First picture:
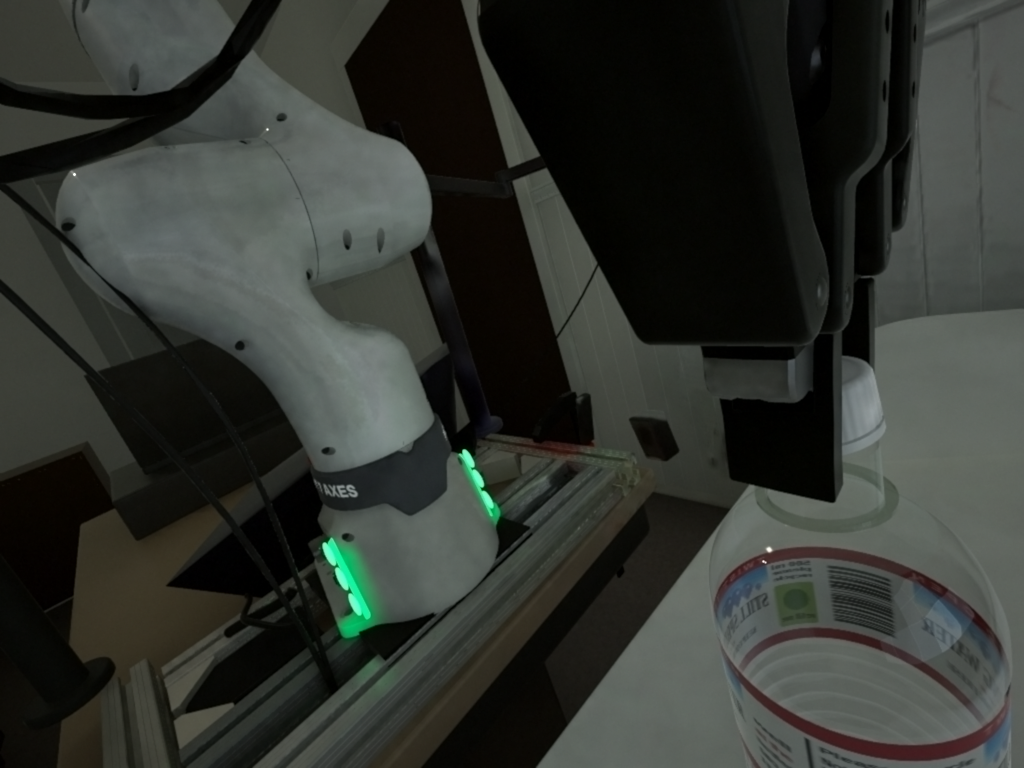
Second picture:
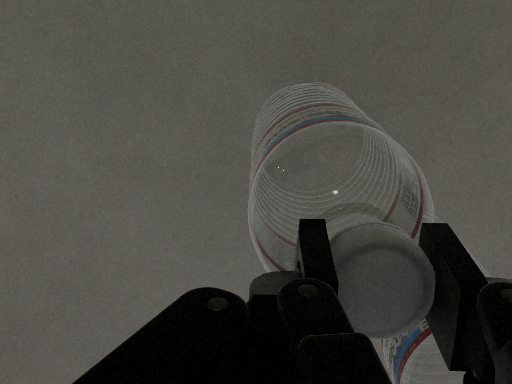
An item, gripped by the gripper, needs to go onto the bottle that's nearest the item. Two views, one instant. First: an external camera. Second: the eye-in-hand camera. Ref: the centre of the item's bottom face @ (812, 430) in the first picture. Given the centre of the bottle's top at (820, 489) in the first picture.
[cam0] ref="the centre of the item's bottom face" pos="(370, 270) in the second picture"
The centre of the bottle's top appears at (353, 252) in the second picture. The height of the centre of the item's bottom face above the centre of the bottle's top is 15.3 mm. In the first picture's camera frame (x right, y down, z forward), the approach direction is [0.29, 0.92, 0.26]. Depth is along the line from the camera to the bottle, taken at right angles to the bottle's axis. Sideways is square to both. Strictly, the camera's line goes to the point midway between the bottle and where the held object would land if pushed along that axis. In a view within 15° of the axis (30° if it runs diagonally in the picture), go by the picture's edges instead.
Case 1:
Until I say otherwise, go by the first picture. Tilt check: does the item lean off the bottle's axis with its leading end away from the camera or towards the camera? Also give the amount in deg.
towards, 1 deg
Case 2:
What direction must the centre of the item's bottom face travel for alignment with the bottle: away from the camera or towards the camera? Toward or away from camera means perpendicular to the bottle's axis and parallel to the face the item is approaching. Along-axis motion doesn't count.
towards
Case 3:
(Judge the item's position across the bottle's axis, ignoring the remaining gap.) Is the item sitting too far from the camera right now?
Yes
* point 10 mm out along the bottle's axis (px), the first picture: (816, 454)
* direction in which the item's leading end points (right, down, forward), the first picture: [0.35, 0.91, 0.21]
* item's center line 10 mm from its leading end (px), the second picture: (377, 283)
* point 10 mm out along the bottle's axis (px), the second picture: (358, 265)
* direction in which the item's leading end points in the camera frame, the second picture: [0.01, -0.20, 0.98]
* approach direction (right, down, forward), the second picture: [0.00, -0.28, 0.96]
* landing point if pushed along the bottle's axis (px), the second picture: (361, 249)
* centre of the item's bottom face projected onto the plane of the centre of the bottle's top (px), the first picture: (819, 484)
